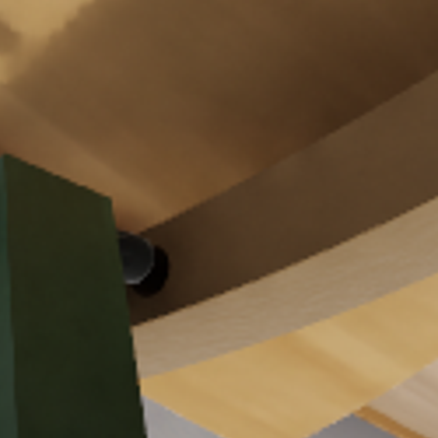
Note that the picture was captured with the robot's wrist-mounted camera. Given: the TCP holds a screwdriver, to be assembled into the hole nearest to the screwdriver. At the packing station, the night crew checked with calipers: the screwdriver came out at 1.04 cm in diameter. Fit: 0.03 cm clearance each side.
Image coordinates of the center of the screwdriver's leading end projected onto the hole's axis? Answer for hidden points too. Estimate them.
(138, 268)

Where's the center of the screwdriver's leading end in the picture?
(139, 259)

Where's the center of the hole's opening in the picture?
(149, 271)

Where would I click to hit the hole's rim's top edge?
(157, 246)

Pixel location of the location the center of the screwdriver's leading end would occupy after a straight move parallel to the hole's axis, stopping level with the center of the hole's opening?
(150, 263)

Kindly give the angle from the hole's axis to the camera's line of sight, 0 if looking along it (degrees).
45

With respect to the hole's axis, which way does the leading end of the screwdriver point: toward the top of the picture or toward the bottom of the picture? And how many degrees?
5° up

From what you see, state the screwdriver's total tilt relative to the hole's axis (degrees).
6
